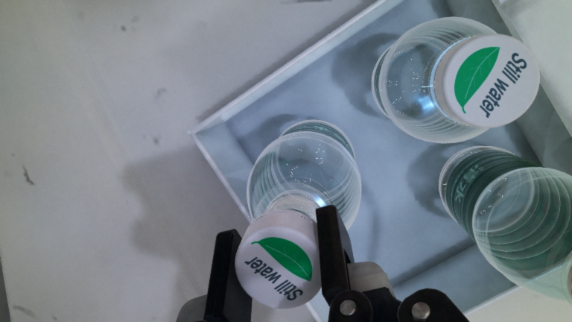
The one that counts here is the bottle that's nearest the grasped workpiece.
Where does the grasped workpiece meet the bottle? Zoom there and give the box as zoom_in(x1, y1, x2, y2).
zoom_in(210, 162, 370, 322)
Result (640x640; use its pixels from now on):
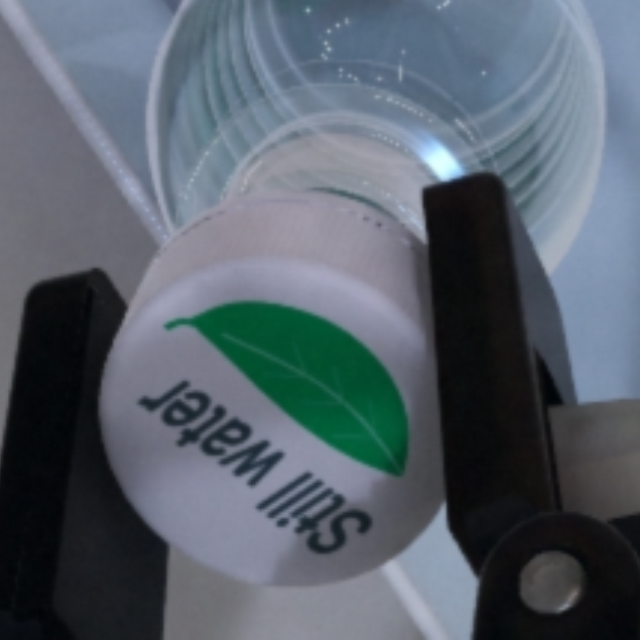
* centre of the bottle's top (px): [321, 298]
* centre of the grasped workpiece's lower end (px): [301, 350]
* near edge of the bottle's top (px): [358, 175]
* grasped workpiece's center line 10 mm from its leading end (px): [285, 401]
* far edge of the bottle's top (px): [284, 416]
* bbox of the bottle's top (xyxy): [189, 169, 454, 423]
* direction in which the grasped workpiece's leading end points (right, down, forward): [0.14, -0.26, 0.96]
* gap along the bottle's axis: 4.4 mm
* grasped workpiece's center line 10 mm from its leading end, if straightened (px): [288, 392]
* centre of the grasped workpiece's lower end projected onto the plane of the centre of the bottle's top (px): [306, 333]

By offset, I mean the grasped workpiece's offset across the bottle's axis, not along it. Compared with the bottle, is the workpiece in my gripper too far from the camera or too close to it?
It's too far from the camera.

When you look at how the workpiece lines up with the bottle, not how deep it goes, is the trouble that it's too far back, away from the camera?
Yes

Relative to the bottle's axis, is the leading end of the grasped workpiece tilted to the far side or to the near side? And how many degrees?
5° to the near side

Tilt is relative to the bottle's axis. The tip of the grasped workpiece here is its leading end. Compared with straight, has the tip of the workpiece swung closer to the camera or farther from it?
closer

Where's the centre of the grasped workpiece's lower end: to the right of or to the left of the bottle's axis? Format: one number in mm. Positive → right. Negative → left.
-0.3
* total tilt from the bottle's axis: 5°
